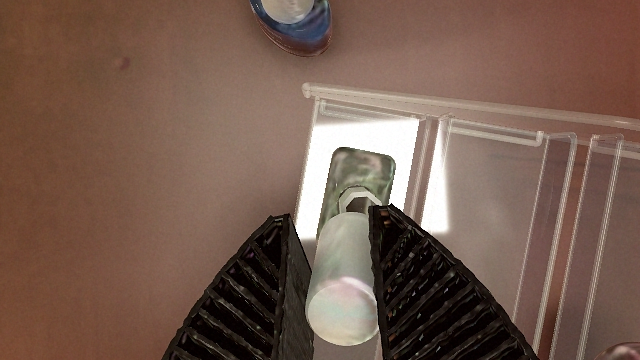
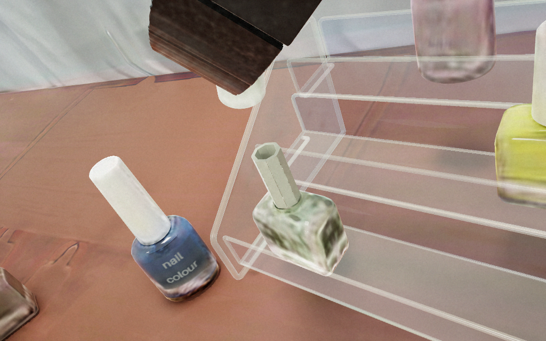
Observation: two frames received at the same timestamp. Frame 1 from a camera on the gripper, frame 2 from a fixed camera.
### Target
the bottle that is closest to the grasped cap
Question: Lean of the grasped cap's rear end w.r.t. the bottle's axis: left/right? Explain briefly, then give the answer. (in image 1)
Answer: Leading end at (352, 242)
30 mm back along its center line: (344, 315)
If it were straight, that would be at (359, 262)
The difference has a component of 14.8 px left
At about 5.14 px/mm, that's 14.8 / 5.14 = 2.9 mm
Its rear end leans asin(2.9 / 30) = 6° that way, so its leading end points right
Final answer: Left
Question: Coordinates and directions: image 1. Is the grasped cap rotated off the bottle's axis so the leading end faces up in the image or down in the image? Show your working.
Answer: Leading end at (352, 242)
30 mm back along its center line: (344, 315)
If it were straight, that would be at (359, 262)
The difference has a component of 54.9 px down in the image
At about 5.11 px/mm, that's 54.9 / 5.11 = 10.7 mm
Its rear end leans asin(10.7 / 30) = 21° that way, so its leading end points up in the image
Final answer: Up
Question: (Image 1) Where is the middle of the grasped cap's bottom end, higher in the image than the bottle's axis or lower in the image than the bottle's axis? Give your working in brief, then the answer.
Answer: Leading end at (352, 242), bottle at (361, 212)
Gap along the axis ≈ 30.7 mm
Pushed straight on, it lands at (348, 228)
Its miss has a component of 16.8 px down in the image
Scale that way ≈ 3.56 px/mm
Offset = 16.8 / 3.56 = 4.7 mm
Final answer: Lower
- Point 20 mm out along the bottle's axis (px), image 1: (366, 218)
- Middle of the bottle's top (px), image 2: (265, 151)
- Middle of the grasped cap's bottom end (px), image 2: (241, 91)
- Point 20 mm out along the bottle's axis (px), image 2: (246, 110)
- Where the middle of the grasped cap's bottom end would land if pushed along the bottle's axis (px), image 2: (272, 158)
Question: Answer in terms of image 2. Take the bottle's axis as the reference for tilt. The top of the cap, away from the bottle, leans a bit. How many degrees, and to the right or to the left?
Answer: 12° to the right
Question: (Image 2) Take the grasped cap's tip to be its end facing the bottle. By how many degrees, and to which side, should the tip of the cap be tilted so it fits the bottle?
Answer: 12° to the right
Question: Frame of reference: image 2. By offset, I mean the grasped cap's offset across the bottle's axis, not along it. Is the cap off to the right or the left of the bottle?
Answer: It's off to the right.
